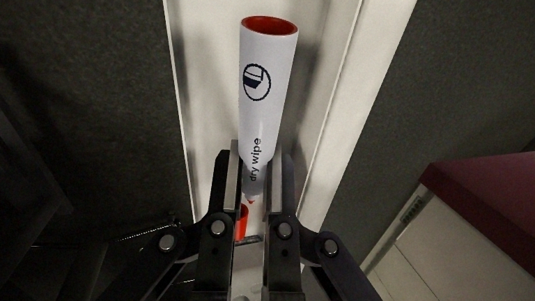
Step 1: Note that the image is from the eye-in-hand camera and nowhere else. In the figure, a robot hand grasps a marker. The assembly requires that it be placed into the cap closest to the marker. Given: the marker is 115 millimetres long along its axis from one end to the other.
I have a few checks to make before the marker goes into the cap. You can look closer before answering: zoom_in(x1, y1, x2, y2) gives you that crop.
zoom_in(200, 150, 300, 250)
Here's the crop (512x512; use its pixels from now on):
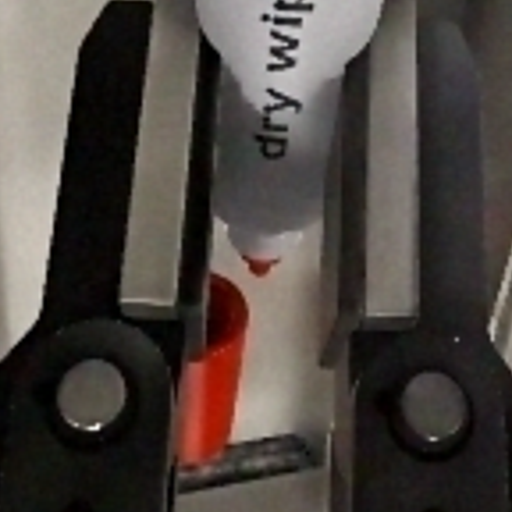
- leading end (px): (259, 274)
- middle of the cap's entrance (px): (192, 310)
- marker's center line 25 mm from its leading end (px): (269, 175)
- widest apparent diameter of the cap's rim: 82 px
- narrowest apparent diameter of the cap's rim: 65 px
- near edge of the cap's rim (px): (190, 345)
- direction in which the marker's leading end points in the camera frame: [-0.11, 0.67, 0.73]
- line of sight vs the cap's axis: 39°
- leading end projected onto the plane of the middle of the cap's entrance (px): (256, 306)
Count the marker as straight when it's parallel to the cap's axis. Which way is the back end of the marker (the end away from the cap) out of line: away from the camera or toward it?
Toward it
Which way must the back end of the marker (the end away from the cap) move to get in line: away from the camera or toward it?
Away from the camera
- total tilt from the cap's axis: 12°
